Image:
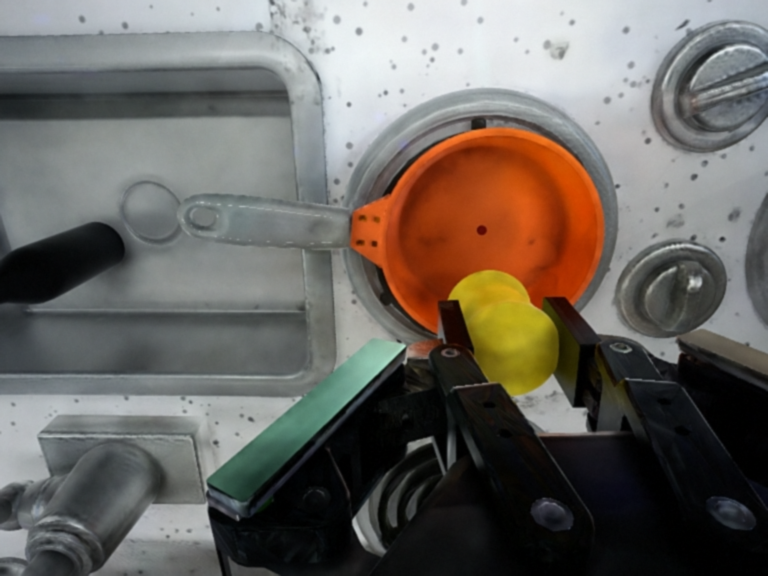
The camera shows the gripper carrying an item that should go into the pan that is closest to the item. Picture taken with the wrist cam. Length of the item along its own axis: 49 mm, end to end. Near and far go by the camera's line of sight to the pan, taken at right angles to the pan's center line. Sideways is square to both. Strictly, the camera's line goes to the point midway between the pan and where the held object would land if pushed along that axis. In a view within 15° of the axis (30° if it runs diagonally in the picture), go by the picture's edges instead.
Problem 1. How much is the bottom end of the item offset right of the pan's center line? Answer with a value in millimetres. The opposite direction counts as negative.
-13.7
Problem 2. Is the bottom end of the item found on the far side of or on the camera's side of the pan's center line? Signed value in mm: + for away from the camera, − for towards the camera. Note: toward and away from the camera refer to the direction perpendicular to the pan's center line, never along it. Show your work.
Leading end at [487, 310], pan at [490, 244]
Gap along the axis ≈ 6.4 mm
Pushed straight in, it lands at [484, 304]
Its miss has a component of 50.7 px away from the camera
Scale that way ≈ 2.26 px/mm
Offset = 50.7 / 2.26 = 22.4 mm
Final answer: 22.4
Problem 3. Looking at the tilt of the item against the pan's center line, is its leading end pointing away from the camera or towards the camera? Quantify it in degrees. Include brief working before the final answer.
If it were straight, the item would be seen about 26° from end-on
It's seen about 21° from end-on
Its rear end leans 26 - 21 = 5° towards the camera, so its leading end points away from the camera
Final answer: away, 5 deg
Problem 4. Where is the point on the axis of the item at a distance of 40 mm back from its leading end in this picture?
[509, 350]
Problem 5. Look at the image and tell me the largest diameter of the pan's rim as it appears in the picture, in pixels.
213 px
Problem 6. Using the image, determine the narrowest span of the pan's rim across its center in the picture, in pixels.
196 px
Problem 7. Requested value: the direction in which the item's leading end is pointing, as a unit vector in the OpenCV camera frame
[0.04, -0.27, 0.96]
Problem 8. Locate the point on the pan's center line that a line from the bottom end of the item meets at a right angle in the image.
[493, 248]
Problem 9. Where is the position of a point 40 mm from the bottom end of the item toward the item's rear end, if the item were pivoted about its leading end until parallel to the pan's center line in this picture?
[510, 359]
